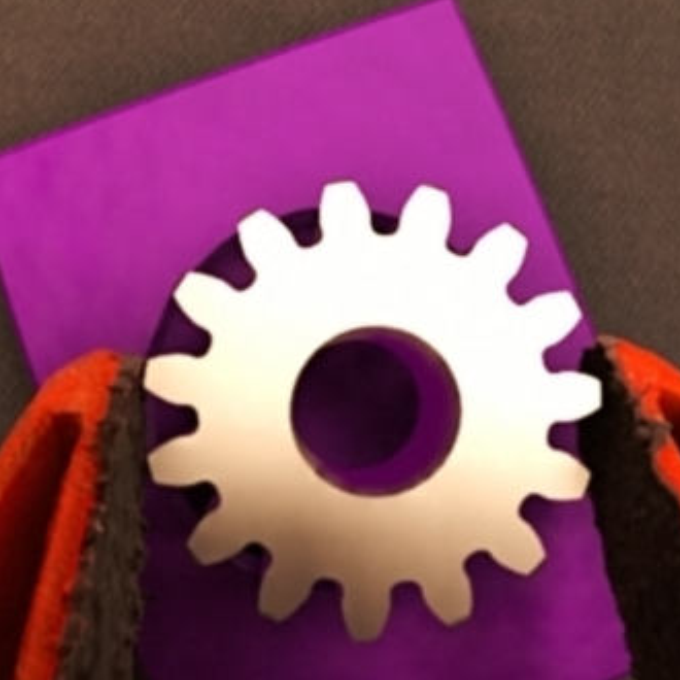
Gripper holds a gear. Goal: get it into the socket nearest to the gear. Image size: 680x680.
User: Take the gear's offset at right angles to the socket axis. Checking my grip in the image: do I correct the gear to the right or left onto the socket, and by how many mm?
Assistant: Left, 2.1 mm
